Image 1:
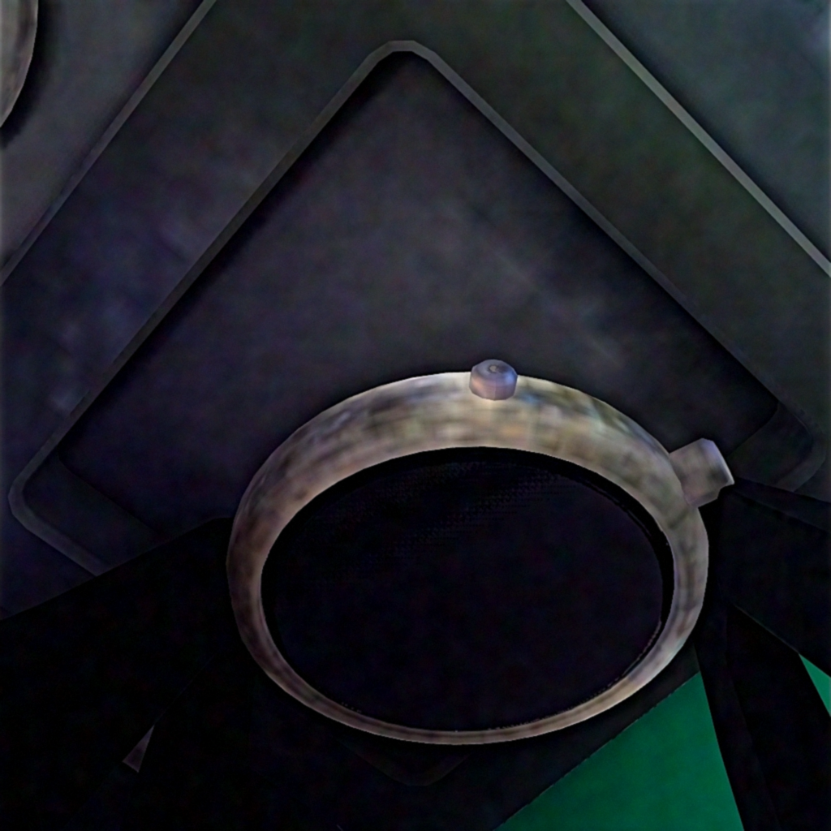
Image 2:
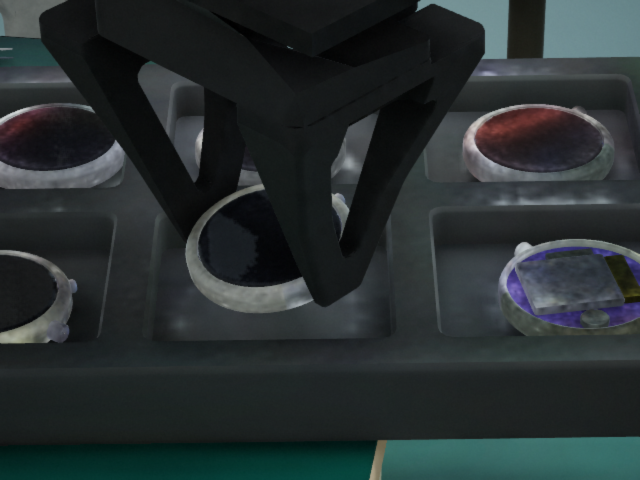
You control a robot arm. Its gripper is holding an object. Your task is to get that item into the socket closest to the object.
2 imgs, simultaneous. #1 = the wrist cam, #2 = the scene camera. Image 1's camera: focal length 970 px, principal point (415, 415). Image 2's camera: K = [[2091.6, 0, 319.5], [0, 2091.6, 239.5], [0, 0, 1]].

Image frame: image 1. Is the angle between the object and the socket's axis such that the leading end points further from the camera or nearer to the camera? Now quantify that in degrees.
Nearer, 12 degrees
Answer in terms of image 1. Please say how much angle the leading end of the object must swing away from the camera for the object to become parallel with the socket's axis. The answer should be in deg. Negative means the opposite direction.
12
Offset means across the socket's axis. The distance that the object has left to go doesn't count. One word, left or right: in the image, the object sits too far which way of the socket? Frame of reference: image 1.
right
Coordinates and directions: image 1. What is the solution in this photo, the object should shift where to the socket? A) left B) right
A
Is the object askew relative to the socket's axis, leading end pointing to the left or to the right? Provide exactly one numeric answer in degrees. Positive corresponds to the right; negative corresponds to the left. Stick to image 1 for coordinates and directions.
-1
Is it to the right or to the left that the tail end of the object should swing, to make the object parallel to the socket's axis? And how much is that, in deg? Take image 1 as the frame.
Left, 1 degree
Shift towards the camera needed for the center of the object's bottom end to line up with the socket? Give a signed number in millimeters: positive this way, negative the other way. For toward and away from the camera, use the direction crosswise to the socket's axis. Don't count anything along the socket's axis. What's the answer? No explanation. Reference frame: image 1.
3.4
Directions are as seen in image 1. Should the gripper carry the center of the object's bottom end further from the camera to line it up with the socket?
No
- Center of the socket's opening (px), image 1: (410, 478)
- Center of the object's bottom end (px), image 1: (463, 548)
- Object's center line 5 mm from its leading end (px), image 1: (466, 585)
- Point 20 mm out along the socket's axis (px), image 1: (407, 586)
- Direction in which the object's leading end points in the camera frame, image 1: [-0.01, -0.60, 0.80]
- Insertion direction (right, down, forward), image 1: [0.01, -0.42, 0.91]
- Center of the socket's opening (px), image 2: (271, 271)
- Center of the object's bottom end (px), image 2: (274, 257)
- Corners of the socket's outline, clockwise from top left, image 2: (157, 211), (388, 207), (395, 336), (142, 340)
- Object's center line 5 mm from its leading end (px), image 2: (270, 243)
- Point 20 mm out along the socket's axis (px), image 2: (268, 208)
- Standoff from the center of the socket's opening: 8.6 mm
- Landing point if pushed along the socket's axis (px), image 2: (275, 284)
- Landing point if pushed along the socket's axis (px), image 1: (460, 505)
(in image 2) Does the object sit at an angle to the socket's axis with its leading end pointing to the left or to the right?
Right
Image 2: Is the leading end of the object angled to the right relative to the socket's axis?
Yes
